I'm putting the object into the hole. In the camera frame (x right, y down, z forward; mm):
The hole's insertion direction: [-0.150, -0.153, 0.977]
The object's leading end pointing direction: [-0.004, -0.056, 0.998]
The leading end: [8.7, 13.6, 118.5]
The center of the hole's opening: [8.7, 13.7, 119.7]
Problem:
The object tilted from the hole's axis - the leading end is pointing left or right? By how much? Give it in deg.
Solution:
Right, 8°

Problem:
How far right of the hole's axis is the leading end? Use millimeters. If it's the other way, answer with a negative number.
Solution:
-0.1

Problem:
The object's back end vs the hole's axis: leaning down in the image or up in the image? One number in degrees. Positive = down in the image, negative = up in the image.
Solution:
-6

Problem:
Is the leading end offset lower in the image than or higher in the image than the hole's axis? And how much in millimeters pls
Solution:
Higher, 0.3 mm
